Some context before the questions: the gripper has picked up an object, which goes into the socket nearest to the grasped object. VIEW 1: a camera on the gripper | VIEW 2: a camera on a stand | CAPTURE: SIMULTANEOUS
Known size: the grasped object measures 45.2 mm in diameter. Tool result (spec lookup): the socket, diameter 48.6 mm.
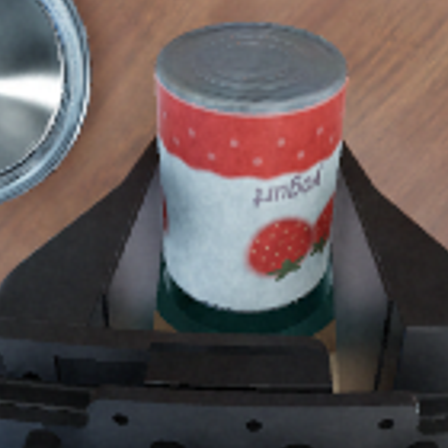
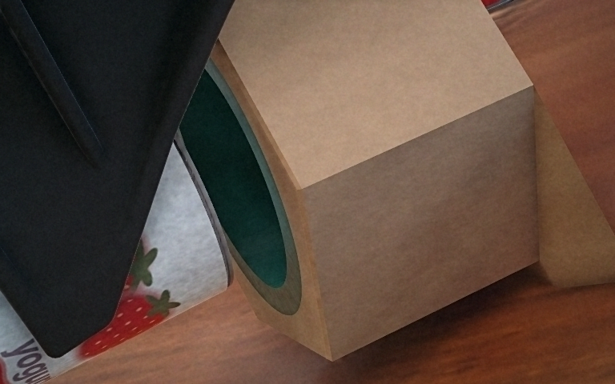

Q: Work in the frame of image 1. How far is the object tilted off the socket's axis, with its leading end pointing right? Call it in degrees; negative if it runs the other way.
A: -1
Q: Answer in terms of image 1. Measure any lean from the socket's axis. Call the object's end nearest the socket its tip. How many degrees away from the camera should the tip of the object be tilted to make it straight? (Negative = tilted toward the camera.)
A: 3°
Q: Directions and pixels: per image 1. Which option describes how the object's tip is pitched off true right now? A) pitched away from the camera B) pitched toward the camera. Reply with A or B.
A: B
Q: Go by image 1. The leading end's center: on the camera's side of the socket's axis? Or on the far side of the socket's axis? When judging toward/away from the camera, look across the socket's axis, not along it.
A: camera's side
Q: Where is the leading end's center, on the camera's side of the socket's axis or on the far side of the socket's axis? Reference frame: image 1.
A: camera's side
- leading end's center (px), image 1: (246, 255)
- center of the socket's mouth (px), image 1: (248, 270)
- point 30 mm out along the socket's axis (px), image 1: (249, 192)
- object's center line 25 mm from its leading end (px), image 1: (248, 184)
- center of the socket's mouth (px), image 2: (224, 169)
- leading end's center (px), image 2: (177, 176)
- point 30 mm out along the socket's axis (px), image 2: (76, 234)
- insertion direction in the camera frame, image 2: [0.88, -0.40, 0.28]
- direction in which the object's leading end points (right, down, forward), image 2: [0.87, -0.43, 0.23]
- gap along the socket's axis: 9.2 mm
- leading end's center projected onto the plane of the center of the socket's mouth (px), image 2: (222, 157)
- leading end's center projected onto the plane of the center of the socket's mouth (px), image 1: (246, 278)
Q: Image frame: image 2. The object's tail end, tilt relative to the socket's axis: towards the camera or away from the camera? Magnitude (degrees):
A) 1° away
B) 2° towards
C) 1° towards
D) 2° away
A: D
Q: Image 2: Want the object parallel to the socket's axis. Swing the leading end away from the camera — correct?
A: yes
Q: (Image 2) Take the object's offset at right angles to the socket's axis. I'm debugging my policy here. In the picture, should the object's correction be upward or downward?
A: Downward
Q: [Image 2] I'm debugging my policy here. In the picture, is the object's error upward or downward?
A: Upward
